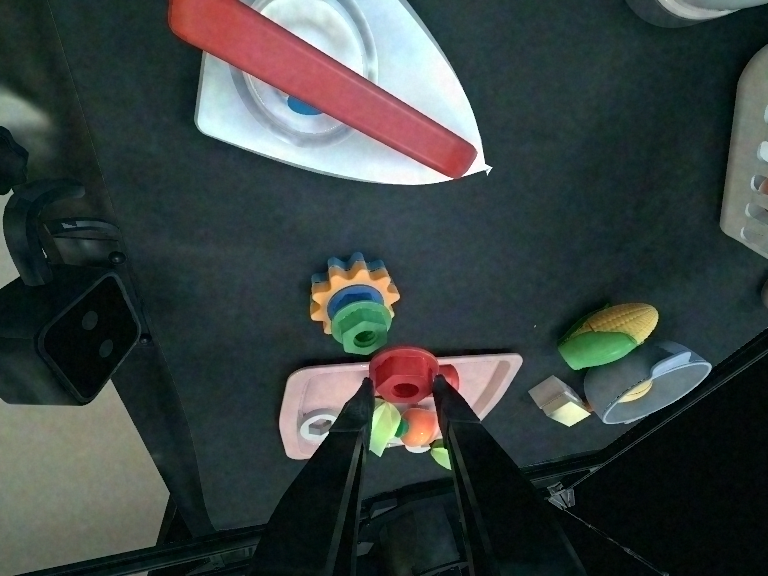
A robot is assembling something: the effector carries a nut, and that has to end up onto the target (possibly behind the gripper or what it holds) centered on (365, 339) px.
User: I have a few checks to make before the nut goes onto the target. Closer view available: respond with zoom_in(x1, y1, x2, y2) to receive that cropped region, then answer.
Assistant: zoom_in(300, 260, 460, 420)
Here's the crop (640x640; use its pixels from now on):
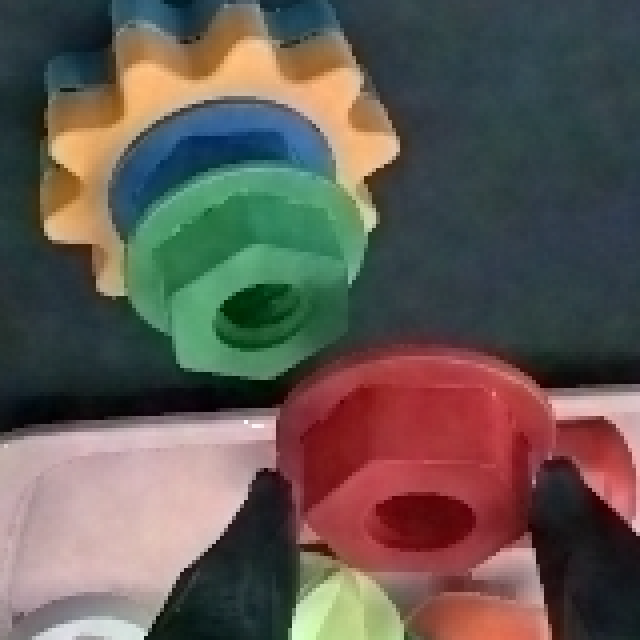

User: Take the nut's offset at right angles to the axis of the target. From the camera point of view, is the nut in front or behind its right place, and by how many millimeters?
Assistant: Behind, 5 mm

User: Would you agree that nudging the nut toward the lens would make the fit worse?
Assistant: No

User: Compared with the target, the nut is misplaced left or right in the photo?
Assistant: Right
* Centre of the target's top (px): [261, 318]
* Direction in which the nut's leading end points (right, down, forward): [0.00, -0.66, 0.75]
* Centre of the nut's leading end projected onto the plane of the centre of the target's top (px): [372, 310]
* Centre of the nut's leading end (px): [414, 429]
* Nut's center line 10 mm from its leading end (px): [418, 502]
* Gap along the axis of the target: 20 mm
